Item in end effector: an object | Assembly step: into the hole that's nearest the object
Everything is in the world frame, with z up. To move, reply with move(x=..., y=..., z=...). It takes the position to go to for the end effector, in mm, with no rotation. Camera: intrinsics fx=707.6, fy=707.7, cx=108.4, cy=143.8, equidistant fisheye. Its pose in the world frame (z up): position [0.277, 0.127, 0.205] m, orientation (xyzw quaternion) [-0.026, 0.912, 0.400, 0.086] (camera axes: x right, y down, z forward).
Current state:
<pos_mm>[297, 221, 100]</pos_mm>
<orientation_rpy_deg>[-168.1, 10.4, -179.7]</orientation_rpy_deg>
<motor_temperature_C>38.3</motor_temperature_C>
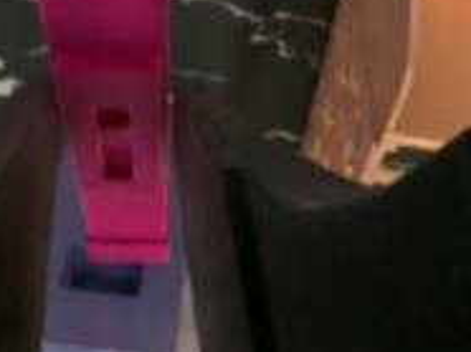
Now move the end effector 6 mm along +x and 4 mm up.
move(x=303, y=221, z=104)

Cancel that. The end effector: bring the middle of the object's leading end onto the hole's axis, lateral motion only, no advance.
move(x=307, y=221, z=98)
